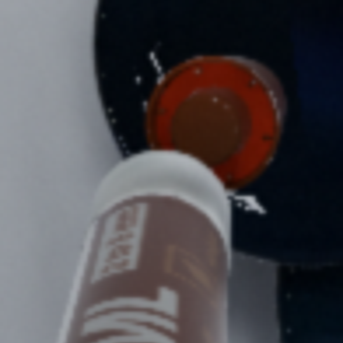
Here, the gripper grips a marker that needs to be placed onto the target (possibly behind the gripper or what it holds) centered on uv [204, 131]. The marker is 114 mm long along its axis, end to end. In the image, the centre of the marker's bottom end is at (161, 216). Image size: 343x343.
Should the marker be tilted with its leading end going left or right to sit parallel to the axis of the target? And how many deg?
9.0° right
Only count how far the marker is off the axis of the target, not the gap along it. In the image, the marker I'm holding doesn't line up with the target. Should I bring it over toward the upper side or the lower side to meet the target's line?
upper
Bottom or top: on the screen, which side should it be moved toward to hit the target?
top
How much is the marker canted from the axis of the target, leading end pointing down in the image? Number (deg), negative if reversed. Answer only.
-8.3
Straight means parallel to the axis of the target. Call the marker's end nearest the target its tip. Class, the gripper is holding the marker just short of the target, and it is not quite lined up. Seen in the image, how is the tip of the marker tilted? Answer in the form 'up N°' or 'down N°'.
up 8.3°
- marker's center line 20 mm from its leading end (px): (153, 273)
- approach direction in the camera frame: [0.22, -0.29, 0.93]
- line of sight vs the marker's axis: 19.5°
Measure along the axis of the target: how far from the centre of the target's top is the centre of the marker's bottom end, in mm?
Unclear from nearly end-on: roughly 8 to 30 mm. A look from the side would help.
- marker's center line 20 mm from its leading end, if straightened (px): (126, 248)
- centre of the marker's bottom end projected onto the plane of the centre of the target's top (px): (184, 195)
